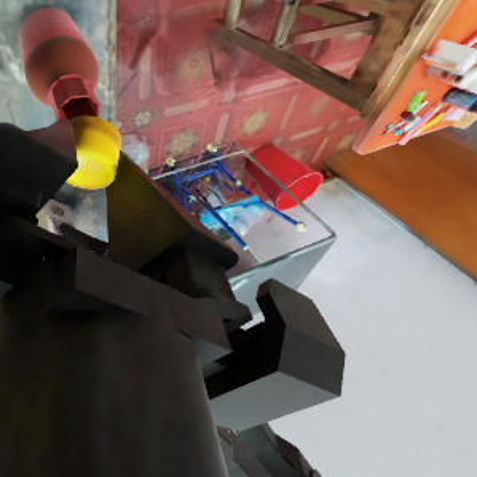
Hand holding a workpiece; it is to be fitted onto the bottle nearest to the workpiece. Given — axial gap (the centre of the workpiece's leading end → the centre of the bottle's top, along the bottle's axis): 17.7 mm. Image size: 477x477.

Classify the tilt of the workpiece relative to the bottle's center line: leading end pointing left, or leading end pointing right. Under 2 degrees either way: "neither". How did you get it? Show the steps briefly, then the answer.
Leading end at (91,134)
20 mm back along its center line: (84,162)
If it were straight, that would be at (101,157)
The difference has a component of 17.7 px left
At about 1.91 px/mm, that's 17.7 / 1.91 = 9.3 mm
Its tail end leans asin(9.3 / 20) = 28° that way, so its leading end points right
Answer: Right

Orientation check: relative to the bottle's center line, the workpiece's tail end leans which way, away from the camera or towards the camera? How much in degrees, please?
Away, 2 degrees

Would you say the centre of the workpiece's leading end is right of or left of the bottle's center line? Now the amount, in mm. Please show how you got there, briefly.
Leading end at (91,134), bottle at (78,114)
Gap along the axis ≈ 17.7 mm
Pushed straight on, it lands at (84,116)
Its miss has a component of 4.6 px right
Scale that way ≈ 1.62 px/mm
Offset = 4.6 / 1.62 = 2.8 mm
Answer: Right, 2.8 mm

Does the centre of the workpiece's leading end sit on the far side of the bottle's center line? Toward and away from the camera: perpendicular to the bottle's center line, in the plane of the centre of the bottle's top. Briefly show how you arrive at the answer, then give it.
Leading end at (91,134), bottle at (78,114)
Gap along the axis ≈ 17.7 mm
Pushed straight on, it lands at (84,116)
Its miss has a component of 4.4 px away from the camera
Scale that way ≈ 1.28 px/mm
Offset = 4.4 / 1.28 = 3.4 mm
Answer: Yes
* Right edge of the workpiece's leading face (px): (120,133)
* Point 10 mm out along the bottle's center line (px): (82,123)
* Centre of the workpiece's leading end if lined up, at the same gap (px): (85,131)
